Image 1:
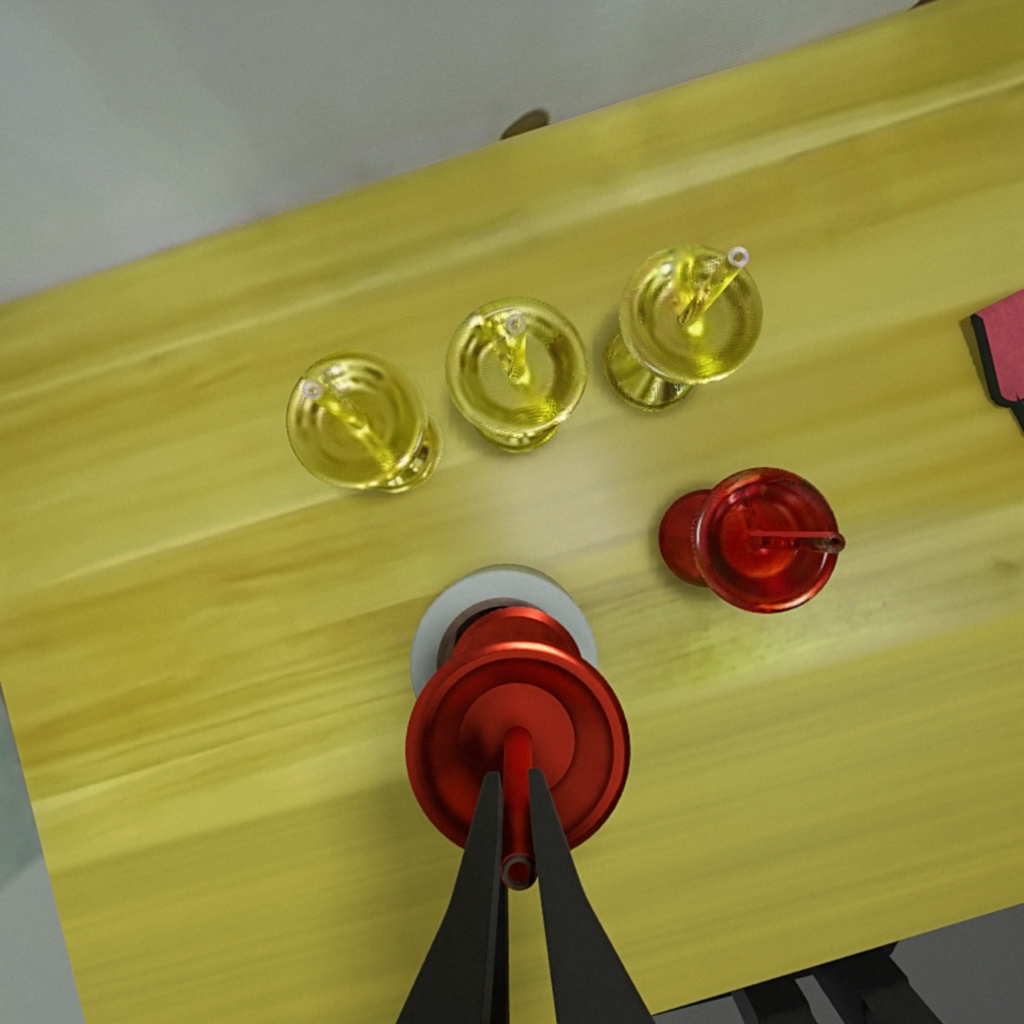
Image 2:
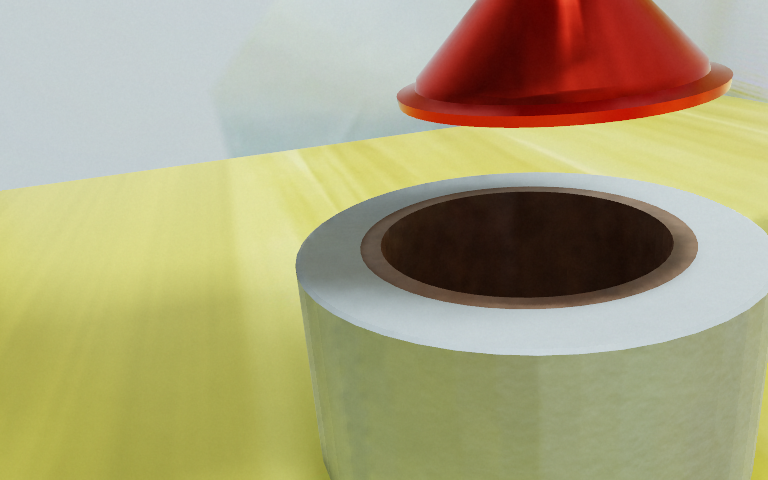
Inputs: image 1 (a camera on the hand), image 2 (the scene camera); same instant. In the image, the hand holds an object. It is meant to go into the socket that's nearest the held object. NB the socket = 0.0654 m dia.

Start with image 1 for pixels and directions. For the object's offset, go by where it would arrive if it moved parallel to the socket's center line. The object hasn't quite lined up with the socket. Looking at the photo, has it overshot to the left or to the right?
It has overshot to the right.
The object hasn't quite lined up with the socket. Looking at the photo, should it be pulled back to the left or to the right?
It should be pulled back to the left.
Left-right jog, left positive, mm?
7.0 mm
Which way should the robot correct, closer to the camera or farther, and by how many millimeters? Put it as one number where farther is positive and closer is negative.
+6.6 mm
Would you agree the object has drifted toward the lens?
Yes
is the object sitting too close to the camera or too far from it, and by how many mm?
too close to the camera, 6.6 mm
